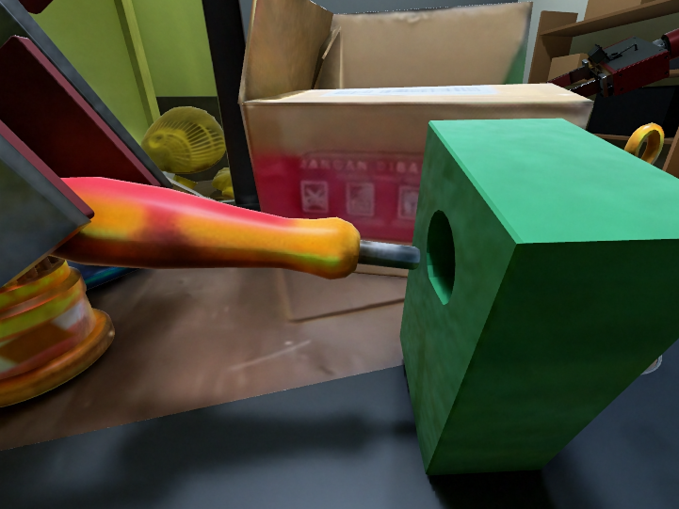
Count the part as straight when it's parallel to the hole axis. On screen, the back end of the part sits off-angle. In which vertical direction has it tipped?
Up
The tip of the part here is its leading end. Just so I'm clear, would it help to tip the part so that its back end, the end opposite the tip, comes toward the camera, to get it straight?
No
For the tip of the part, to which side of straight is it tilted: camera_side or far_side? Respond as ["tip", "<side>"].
["tip", "far_side"]
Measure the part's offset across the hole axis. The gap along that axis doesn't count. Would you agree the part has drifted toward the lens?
No
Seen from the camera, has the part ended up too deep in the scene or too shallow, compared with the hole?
Too deep
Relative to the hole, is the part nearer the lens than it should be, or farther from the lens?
Farther
